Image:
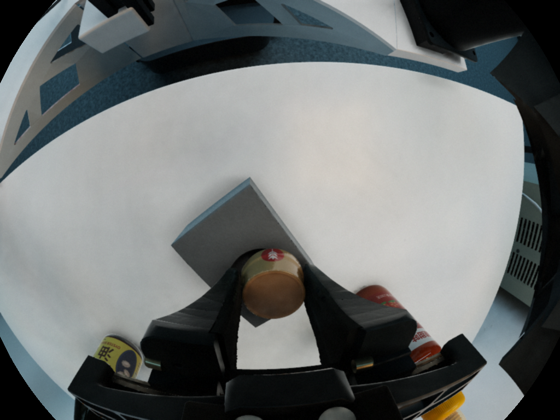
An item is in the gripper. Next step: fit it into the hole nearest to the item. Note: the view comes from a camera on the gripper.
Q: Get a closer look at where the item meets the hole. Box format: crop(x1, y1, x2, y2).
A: crop(190, 200, 360, 370)
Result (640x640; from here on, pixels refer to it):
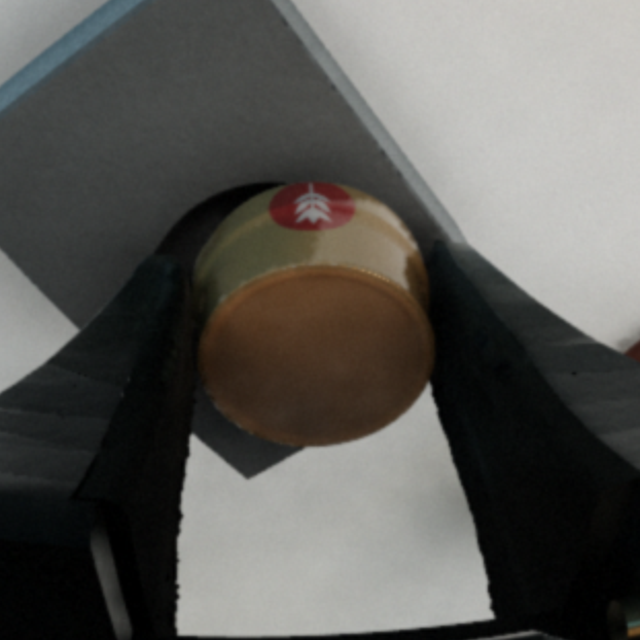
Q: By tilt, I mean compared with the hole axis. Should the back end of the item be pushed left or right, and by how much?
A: Right, 3°
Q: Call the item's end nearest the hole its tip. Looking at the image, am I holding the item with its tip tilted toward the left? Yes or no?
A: No
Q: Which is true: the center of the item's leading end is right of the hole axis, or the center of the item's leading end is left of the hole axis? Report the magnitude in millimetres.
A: Right, 7 mm
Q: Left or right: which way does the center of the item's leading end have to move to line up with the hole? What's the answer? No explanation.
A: Left
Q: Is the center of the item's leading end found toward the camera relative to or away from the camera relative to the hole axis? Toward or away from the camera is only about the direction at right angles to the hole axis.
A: Toward
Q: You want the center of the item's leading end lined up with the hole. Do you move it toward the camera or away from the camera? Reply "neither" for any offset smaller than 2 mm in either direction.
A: Away
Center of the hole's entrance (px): (268, 294)
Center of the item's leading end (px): (309, 281)
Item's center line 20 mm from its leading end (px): (316, 358)
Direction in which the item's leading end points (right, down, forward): [-0.08, -0.25, 0.96]
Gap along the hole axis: 3 mm
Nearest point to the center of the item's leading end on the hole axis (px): (269, 305)
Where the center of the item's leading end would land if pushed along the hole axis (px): (307, 270)
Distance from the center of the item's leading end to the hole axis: 8 mm
